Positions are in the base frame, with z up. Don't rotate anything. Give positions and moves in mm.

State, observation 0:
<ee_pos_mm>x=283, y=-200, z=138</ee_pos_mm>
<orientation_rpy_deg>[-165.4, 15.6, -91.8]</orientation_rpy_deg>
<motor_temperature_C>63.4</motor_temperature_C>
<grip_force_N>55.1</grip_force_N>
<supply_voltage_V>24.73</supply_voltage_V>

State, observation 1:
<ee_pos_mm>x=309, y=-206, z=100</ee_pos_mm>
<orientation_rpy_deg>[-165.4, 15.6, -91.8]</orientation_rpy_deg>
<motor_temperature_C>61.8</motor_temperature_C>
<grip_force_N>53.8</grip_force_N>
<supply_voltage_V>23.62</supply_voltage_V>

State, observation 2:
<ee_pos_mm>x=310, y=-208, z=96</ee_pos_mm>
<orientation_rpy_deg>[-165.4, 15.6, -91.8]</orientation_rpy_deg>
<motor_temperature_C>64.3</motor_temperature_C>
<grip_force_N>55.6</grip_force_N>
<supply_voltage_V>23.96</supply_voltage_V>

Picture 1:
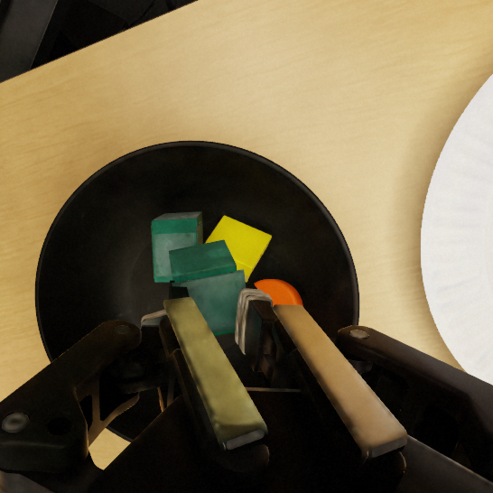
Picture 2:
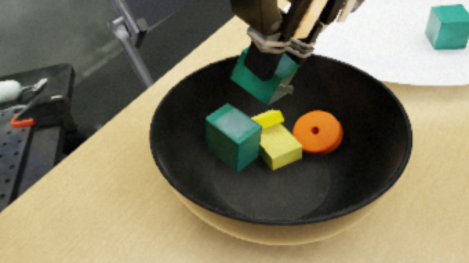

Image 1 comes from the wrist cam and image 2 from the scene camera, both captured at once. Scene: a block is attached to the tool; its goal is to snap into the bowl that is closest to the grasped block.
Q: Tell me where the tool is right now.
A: x=310, y=-208, z=96
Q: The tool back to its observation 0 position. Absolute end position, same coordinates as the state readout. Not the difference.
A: x=283, y=-200, z=138
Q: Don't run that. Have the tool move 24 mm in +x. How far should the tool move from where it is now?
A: x=24, y=0, z=0
